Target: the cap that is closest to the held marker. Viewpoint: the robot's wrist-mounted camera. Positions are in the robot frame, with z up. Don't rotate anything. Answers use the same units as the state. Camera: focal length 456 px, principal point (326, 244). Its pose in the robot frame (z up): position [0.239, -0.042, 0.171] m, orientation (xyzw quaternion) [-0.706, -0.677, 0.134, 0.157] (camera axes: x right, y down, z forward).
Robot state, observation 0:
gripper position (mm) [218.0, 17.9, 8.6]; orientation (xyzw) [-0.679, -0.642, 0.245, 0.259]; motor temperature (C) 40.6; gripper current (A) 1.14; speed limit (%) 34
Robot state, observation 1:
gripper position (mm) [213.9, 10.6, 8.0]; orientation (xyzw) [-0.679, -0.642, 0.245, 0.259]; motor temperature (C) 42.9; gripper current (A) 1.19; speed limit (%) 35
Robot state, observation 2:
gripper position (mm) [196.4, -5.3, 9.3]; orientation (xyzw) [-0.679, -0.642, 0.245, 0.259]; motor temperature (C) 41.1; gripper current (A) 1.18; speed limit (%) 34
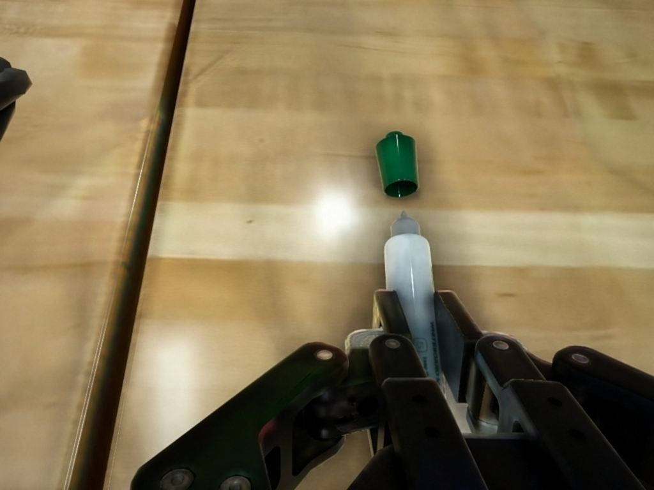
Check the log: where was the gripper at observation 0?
[218.0, 17.9, 8.6]

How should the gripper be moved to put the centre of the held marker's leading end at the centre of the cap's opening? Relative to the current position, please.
[-12.0, 0.6, -2.1]

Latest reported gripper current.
1.18 A

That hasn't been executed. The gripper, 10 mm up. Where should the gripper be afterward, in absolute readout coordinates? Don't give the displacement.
[196.4, -5.3, 19.3]
